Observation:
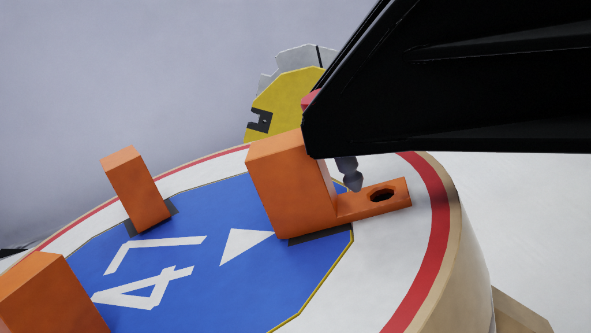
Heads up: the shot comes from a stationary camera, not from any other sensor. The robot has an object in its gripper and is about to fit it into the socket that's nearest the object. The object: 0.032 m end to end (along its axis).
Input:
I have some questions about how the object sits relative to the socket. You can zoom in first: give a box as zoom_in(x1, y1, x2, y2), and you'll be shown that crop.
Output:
zoom_in(300, 140, 410, 250)
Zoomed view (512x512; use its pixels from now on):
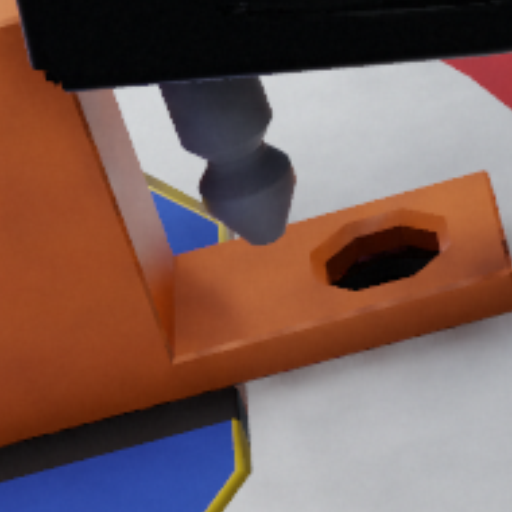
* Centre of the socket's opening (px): (379, 250)
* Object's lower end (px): (268, 238)
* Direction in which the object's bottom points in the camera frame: [0.36, 0.85, 0.39]
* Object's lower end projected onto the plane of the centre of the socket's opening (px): (294, 314)

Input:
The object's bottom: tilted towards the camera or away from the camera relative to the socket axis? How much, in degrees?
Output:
0°

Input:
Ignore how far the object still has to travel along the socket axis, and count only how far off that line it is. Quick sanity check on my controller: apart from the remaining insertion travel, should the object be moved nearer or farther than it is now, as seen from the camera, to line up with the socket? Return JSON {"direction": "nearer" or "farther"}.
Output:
{"direction": "farther"}

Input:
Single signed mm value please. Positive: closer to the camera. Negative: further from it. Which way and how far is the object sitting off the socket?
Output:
5
